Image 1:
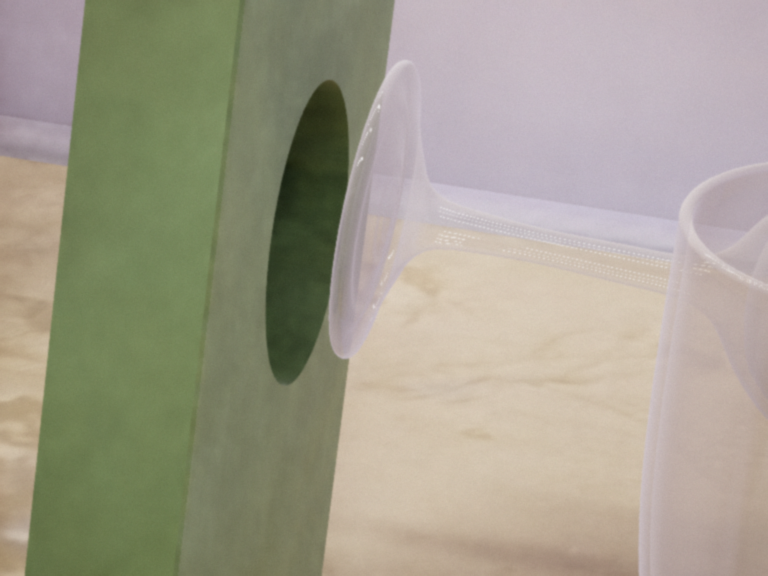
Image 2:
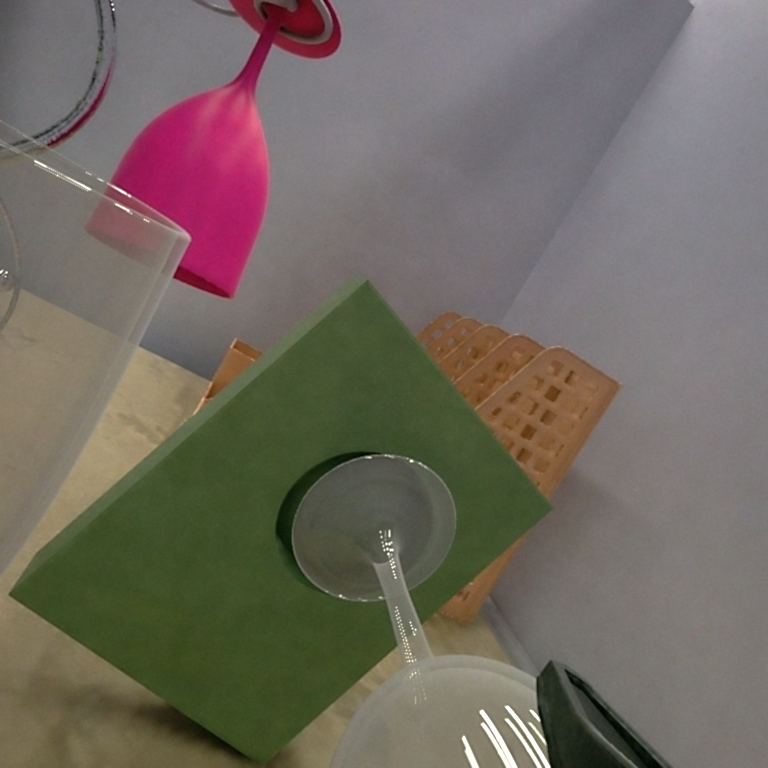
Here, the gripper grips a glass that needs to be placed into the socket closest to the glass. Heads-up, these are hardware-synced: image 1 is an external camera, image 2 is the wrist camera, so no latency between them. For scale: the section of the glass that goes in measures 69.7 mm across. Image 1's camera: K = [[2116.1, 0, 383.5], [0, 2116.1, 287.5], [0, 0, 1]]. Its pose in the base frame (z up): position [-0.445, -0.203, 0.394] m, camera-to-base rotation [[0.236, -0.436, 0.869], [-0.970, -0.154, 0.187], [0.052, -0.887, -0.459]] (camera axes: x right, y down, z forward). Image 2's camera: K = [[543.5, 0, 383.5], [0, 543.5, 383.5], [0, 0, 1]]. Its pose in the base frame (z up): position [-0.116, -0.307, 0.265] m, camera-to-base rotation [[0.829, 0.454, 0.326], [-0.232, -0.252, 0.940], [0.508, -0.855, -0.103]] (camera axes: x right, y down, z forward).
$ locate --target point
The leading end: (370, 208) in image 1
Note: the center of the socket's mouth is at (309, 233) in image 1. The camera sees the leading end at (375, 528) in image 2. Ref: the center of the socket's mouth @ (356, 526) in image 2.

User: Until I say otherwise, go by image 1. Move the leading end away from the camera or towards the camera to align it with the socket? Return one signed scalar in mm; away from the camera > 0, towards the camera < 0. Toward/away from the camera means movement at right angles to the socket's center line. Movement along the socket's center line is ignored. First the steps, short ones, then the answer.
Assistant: Image 1: leading end at (370, 208), socket at (309, 233)
Image 2: leading end at (375, 528), socket at (356, 526)
Let g be the gap along the axis, d the offset away from image 1's camera, and s the offset downward in image 1
s ≈ -7.7 mm
In image 1 it looks 12.8 mm out along the axis: 0.97 g + 0.22 d = 12.8
In image 2 it looks 3.9 mm out along the axis: 0.52 g + 0.83 d + 0.22 s = 3.9
Solving: g = 13.6 mm, d = -1.8 mm
Final answer: 1.8

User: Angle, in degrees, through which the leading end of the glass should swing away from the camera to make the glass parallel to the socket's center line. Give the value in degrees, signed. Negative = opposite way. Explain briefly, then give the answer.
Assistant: If it were straight, the glass would be seen about 79° from end-on
It's seen about 80° from end-on
Its tail end leans 80 - 79 = 1° away from the camera, so its leading end points towards the camera
Final answer: 1
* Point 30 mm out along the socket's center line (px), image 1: (436, 252)
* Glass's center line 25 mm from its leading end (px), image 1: (476, 231)
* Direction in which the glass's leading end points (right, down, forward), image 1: [-0.96, -0.22, 0.16]
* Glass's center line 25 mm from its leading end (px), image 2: (387, 565)
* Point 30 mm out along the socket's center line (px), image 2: (370, 564)
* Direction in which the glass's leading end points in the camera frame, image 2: [-0.19, -0.31, 0.93]
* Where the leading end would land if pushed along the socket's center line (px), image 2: (368, 513)
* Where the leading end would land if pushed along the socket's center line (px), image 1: (312, 200)
